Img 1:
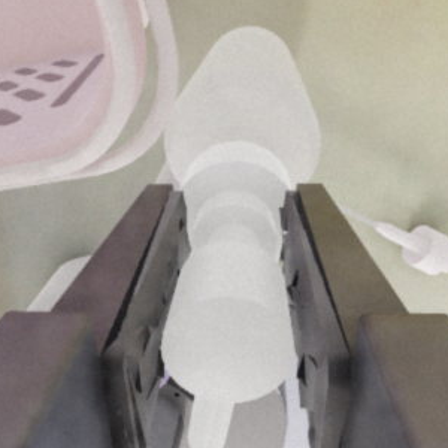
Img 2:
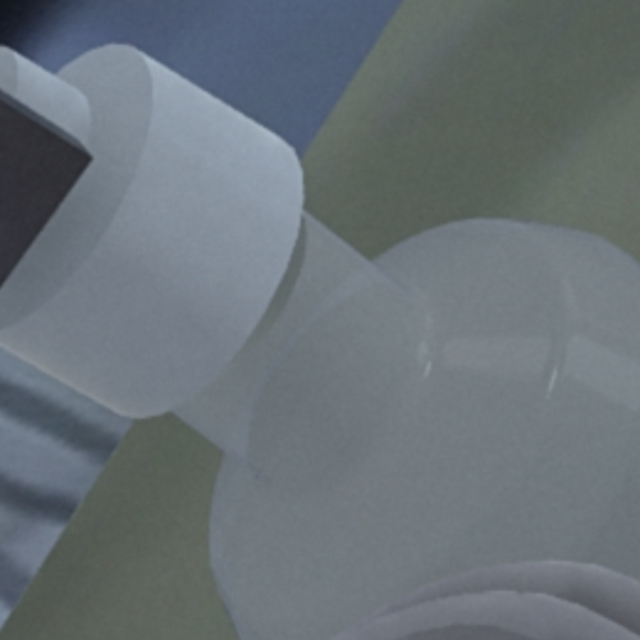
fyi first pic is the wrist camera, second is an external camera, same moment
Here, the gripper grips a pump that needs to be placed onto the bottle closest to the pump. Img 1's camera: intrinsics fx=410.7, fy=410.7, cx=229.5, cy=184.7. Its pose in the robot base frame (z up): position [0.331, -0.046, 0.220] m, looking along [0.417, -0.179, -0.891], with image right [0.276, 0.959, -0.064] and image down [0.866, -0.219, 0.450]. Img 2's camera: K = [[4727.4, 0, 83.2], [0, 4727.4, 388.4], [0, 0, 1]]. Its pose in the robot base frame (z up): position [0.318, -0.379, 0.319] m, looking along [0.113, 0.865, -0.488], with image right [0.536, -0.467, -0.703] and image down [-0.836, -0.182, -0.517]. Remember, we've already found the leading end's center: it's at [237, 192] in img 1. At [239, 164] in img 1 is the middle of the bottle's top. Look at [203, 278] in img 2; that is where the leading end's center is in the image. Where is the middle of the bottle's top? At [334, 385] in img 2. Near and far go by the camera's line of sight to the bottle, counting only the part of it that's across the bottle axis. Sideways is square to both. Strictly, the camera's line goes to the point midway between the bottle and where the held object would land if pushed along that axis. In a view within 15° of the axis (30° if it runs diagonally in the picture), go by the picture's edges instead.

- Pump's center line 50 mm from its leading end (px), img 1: [223, 361]
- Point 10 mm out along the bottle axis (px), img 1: [237, 180]
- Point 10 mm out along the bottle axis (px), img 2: [248, 319]
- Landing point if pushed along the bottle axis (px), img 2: [337, 381]
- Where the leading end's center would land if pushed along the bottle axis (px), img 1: [239, 165]

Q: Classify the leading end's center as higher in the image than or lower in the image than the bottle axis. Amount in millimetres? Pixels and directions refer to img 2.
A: Higher, 0.4 mm

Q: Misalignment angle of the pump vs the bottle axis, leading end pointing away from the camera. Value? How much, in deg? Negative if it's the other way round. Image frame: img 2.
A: -1

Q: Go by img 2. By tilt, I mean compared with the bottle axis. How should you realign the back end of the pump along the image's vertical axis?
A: Tilt it up

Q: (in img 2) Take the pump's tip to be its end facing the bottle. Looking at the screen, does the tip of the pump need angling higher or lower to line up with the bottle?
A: Lower

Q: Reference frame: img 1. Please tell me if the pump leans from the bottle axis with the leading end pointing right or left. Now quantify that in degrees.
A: Left, 1°
